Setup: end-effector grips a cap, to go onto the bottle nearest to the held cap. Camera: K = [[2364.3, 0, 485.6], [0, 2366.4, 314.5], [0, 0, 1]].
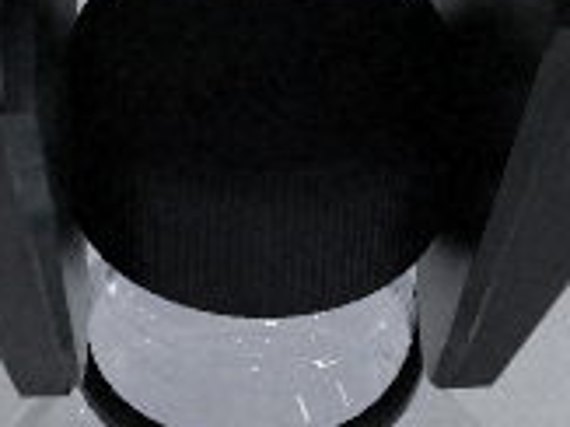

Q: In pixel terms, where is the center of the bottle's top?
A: [254, 212]
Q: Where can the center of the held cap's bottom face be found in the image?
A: [259, 180]
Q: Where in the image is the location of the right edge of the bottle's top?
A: [406, 218]
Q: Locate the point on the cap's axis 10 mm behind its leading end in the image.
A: [262, 86]
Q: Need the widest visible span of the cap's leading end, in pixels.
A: 380 px
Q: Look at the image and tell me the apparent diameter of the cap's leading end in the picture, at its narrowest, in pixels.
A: 265 px
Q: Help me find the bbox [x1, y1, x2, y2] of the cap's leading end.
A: [69, 55, 448, 320]
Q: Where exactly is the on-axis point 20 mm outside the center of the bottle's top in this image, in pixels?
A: [259, 24]
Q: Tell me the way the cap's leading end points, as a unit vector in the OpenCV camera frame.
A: [-0.09, 0.67, 0.73]
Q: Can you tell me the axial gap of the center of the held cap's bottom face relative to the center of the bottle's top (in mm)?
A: 5 mm
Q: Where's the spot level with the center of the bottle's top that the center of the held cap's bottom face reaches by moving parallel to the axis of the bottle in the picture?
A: [258, 228]
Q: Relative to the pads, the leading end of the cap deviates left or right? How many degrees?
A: 0°
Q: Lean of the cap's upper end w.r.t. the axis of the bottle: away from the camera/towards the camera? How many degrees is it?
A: 0°
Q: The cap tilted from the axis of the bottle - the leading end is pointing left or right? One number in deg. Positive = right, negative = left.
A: 0
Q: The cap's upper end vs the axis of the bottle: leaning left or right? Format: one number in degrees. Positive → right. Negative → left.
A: 0
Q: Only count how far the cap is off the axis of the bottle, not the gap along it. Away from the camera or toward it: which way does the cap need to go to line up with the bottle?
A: away
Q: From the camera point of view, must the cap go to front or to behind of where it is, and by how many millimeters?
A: To behind, 2 mm
